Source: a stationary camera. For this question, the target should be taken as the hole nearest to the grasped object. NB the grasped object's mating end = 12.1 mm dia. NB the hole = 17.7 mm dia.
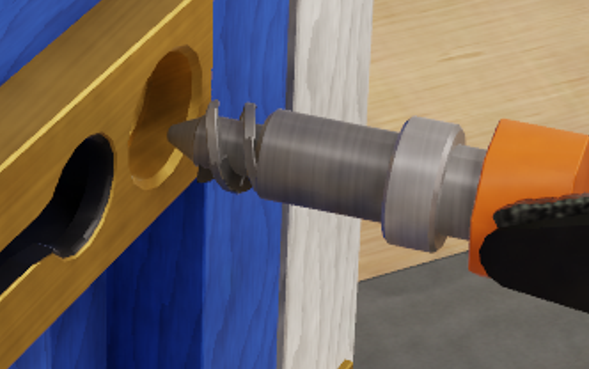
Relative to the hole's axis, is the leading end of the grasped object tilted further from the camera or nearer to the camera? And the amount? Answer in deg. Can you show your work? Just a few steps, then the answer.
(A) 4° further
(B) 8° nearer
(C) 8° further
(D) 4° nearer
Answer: If it were straight, the grasped object would be seen about 66° from end-on
It's seen about 74° from end-on
Its tail end leans 74 - 66 = 8° further from the camera, so its leading end points nearer to the camera
Final answer: B
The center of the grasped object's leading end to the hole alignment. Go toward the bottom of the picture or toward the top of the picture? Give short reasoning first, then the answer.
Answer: Leading end at [168, 133], hole at [163, 116]
Gap along the axis ≈ 1.5 mm
Pushed straight in, it lands at [158, 130]
Its miss has a component of 14.2 px toward the bottom of the picture
Scale that way ≈ 7.62 px/mm
Offset = 14.2 / 7.62 = 1.9 mm
Final answer: up
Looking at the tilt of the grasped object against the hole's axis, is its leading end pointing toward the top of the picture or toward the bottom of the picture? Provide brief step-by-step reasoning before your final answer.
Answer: Leading end at [168, 133]
30 mm back along its center line: [389, 177]
If it were straight, that would be at [375, 196]
The difference has a component of 22.4 px toward the top of the picture
At about 7.77 px/mm, that's 22.4 / 7.77 = 2.9 mm
Its tail end leans asin(2.9 / 30) = 6° that way, so its leading end points toward the bottom of the picture
Final answer: down
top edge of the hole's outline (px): [183, 51]
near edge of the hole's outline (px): [135, 108]
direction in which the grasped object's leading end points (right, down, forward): [-0.97, -0.19, 0.14]
